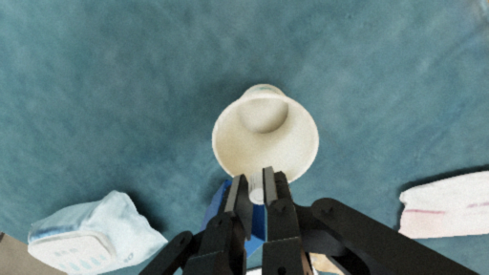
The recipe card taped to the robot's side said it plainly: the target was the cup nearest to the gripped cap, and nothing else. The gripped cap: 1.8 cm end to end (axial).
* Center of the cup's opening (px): (263, 146)
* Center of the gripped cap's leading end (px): (258, 179)
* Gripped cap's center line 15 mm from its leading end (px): (259, 194)
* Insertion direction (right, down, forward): [0.07, -0.42, 0.91]
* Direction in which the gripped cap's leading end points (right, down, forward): [0.04, -0.41, 0.91]
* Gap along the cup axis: 3 mm
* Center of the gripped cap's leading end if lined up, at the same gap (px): (264, 148)
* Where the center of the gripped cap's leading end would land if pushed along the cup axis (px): (258, 177)
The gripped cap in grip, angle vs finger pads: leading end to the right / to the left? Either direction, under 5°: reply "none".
none
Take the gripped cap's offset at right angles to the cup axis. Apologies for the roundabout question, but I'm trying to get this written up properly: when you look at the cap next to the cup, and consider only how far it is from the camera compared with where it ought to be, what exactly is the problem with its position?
It's too far from the camera
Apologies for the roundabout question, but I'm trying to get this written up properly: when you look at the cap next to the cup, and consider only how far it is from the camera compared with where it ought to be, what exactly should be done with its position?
Move it closer to the camera
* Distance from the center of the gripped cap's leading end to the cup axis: 27 mm
